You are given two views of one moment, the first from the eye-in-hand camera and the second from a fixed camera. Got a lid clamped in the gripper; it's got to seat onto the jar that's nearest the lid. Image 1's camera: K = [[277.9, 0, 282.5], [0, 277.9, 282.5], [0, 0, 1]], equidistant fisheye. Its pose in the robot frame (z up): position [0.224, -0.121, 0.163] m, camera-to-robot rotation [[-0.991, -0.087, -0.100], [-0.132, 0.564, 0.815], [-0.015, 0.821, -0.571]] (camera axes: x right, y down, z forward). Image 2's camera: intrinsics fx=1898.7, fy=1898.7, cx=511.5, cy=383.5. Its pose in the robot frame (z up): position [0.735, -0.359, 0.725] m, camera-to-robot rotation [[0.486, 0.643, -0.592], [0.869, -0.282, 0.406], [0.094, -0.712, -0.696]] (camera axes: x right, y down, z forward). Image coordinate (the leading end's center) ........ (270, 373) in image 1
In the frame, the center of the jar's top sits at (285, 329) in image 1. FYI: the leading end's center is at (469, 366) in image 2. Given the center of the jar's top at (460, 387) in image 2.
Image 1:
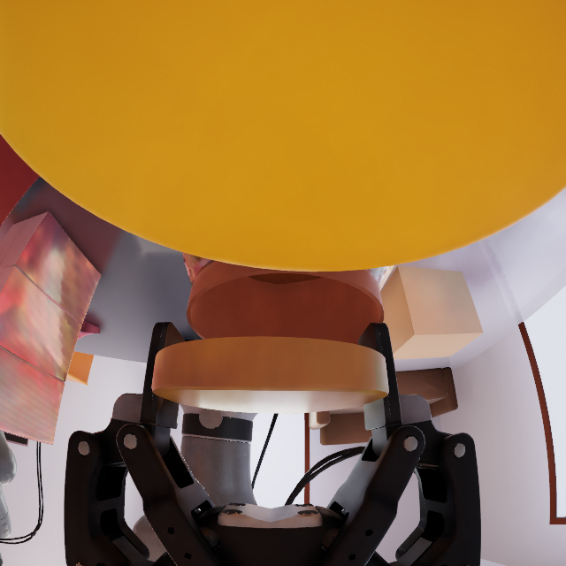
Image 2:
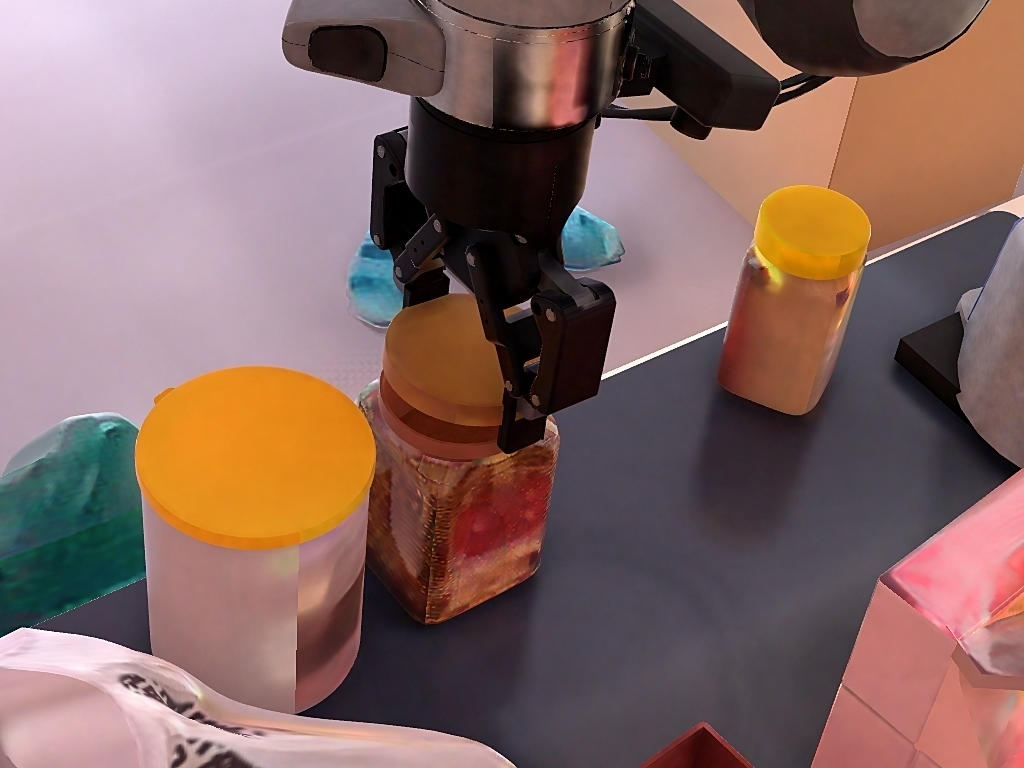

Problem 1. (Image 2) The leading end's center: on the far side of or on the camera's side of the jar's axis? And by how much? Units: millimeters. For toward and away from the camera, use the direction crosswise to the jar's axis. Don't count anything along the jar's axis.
3.7 mm to the camera's side
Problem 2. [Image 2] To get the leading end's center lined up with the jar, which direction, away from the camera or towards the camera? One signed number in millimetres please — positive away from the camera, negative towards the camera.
3.7
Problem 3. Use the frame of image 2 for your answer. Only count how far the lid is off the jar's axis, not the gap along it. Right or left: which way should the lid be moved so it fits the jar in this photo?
left
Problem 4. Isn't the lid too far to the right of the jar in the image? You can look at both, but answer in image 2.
Yes
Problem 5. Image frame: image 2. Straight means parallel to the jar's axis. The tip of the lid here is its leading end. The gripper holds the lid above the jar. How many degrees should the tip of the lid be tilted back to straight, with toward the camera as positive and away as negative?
-3.6°
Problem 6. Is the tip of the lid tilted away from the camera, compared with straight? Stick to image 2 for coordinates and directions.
No
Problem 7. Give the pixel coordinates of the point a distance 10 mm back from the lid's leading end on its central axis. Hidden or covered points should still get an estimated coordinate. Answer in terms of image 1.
(270, 401)
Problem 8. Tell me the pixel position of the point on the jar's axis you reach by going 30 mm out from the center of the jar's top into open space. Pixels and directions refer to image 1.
(284, 409)
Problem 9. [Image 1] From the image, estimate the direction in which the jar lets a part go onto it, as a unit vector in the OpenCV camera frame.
[0.01, -0.82, 0.57]
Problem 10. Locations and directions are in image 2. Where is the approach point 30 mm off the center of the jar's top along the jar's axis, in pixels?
(465, 339)
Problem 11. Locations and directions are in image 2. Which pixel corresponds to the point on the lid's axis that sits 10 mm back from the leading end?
(472, 349)
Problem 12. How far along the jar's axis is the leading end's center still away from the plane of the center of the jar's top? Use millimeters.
17.3 mm
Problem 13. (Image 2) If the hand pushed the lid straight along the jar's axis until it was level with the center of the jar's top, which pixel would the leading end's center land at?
(466, 393)
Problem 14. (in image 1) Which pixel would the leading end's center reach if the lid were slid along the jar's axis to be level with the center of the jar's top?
(272, 329)
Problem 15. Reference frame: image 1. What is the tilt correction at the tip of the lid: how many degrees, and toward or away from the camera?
4.2° away from the camera
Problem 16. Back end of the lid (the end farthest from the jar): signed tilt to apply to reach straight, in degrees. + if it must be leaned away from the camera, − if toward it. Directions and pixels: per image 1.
-4.2°
